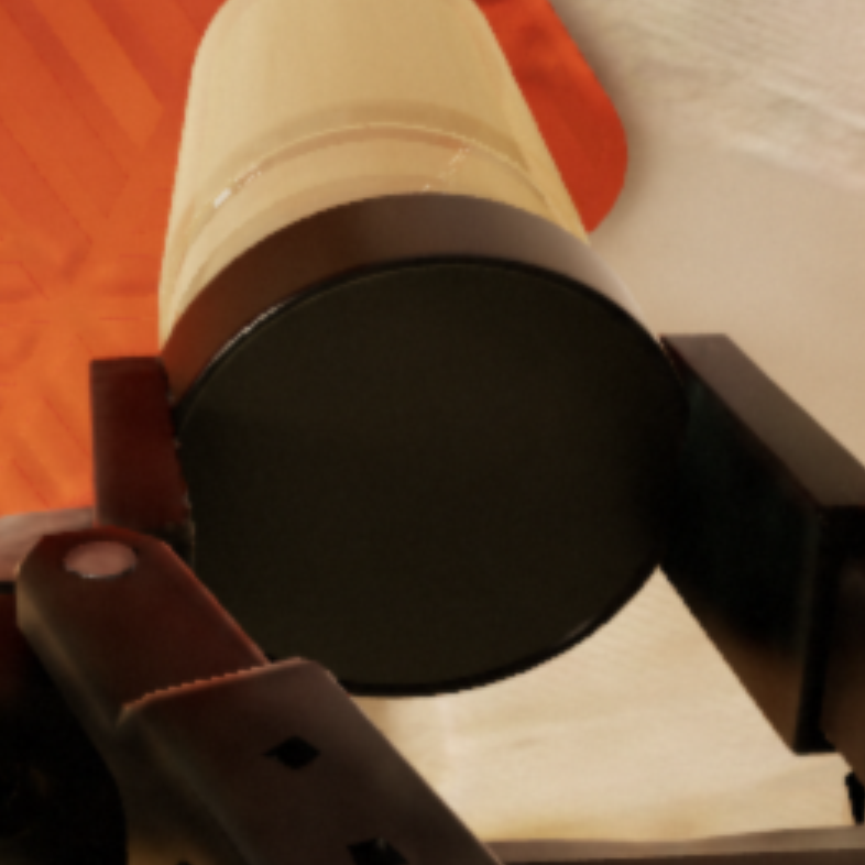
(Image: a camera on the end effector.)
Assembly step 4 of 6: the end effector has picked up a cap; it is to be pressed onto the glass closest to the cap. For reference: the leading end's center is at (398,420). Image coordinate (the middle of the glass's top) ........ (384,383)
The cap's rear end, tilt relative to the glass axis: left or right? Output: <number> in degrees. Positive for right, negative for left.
6.2
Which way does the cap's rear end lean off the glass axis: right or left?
Right
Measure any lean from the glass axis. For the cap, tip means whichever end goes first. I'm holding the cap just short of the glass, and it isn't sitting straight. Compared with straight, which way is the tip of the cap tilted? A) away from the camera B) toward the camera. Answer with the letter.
B
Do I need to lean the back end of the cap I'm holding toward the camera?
Yes.
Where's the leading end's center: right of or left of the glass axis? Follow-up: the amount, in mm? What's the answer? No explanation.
0.8 mm right
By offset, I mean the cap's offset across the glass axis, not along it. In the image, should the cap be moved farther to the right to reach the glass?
No
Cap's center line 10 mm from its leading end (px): (419,481)
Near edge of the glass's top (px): (354,174)
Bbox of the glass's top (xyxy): [162, 174, 613, 573]
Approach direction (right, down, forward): [0.11, -0.36, 0.93]
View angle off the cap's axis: 35.7 deg
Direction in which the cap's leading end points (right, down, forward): [-0.02, -0.46, 0.89]
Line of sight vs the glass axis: 26.4 deg
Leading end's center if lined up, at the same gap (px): (389,417)
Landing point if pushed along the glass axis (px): (393,385)
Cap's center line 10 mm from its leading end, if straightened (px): (406,471)
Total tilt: 9.7 deg
